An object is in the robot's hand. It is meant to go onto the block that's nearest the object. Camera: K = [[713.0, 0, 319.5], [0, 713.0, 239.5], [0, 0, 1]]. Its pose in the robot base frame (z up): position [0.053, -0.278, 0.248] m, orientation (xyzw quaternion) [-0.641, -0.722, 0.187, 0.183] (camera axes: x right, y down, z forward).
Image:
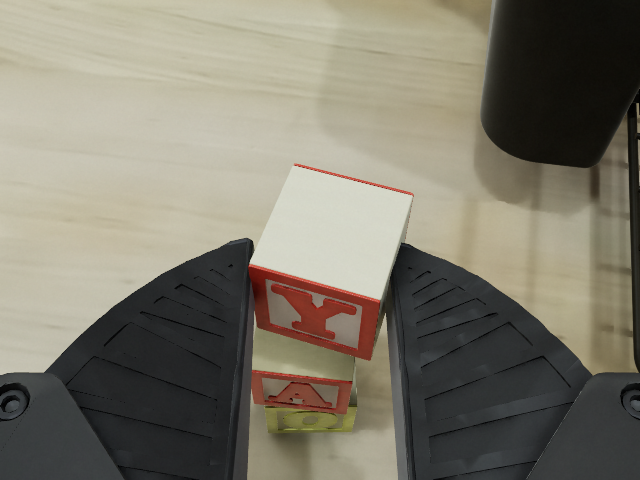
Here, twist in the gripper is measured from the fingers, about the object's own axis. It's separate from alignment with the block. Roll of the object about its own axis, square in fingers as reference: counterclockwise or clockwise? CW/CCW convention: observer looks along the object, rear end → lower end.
clockwise
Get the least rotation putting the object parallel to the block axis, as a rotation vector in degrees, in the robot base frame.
[-1, 3, 0]
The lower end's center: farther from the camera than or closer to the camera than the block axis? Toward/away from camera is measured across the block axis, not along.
closer
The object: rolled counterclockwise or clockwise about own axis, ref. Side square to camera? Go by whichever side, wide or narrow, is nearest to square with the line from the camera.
clockwise
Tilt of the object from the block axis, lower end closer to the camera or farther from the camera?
closer
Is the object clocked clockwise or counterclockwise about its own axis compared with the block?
clockwise
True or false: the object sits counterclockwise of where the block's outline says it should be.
False.
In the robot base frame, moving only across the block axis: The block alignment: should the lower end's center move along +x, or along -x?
-x
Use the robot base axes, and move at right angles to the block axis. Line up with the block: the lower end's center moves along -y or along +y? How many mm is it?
6 mm -y
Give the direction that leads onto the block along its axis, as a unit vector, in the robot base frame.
[0.00, 0.00, -1.00]
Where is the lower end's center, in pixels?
[331, 293]
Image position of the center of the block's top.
[306, 327]
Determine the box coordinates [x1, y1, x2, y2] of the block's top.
[247, 275, 362, 384]
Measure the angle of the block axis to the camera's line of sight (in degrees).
23
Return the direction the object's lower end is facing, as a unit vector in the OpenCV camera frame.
[-0.01, 0.56, 0.83]
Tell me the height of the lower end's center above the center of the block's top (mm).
26
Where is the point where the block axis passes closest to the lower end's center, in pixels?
[307, 287]
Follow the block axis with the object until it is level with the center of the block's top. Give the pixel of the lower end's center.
[327, 333]
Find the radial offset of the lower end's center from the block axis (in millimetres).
6
